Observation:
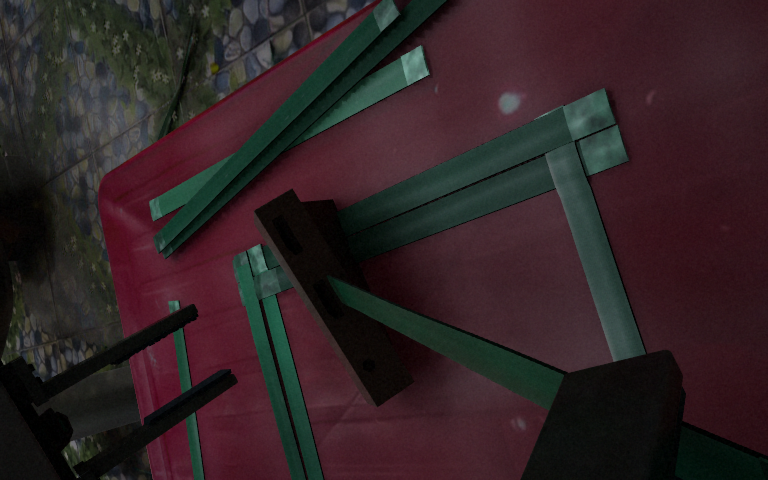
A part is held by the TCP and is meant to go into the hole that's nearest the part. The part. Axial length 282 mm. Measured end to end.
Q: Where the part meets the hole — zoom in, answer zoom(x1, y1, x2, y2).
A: zoom(280, 240, 380, 340)
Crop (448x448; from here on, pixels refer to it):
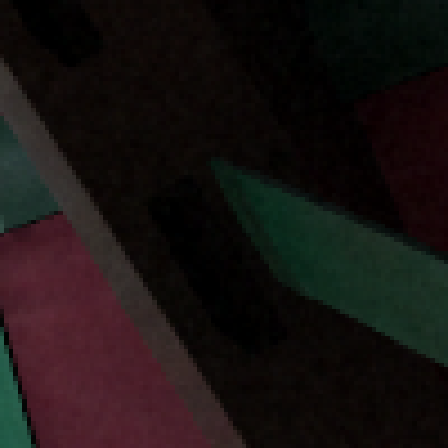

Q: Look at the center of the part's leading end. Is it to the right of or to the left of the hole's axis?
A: Right

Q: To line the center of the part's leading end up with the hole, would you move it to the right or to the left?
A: Left

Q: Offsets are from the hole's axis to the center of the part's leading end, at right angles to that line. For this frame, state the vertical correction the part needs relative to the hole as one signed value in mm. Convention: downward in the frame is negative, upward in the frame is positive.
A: -5.1 mm

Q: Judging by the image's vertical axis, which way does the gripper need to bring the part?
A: Down

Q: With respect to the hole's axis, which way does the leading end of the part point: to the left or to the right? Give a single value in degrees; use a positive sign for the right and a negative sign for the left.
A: -8

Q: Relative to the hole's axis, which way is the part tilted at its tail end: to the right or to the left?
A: Right

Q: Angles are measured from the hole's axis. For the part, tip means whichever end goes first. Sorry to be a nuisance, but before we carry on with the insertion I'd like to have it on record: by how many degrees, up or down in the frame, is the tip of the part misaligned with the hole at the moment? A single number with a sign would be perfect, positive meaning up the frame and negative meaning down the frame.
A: +11°
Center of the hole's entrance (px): [214, 269]
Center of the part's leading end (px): [246, 221]
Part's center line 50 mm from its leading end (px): [369, 279]
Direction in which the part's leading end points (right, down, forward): [-0.29, -0.05, 0.96]
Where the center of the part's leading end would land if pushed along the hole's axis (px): [244, 223]
